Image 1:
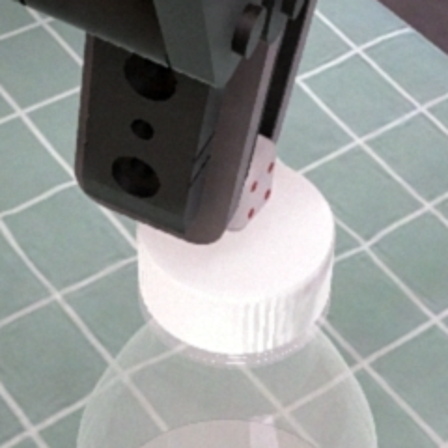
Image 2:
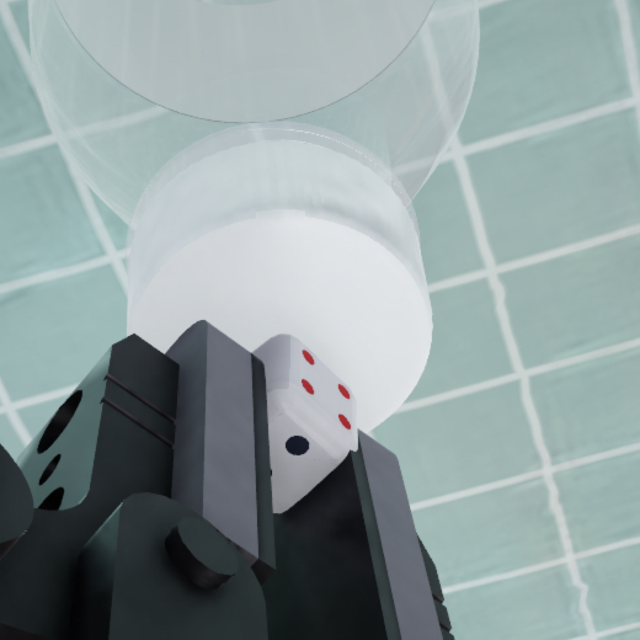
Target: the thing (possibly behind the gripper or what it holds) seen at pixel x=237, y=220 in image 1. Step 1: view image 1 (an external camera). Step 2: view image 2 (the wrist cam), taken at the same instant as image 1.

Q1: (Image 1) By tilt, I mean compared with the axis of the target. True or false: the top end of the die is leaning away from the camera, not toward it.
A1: True

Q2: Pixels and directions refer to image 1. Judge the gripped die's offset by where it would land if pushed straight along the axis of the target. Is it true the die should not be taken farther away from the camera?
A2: No

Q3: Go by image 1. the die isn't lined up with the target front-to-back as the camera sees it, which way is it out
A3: forward, toward the camera

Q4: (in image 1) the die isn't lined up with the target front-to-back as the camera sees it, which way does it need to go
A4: back, away from the camera

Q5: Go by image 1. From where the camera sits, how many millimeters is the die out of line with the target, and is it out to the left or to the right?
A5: 2.2 mm, to the left

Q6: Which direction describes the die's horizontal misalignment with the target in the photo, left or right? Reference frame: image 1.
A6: Left

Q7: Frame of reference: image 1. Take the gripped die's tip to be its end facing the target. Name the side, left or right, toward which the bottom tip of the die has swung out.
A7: left

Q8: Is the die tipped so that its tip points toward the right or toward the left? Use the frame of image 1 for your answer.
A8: Its tip points toward the left.

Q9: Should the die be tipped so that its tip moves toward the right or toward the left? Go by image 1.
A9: Its tip should move toward the right.
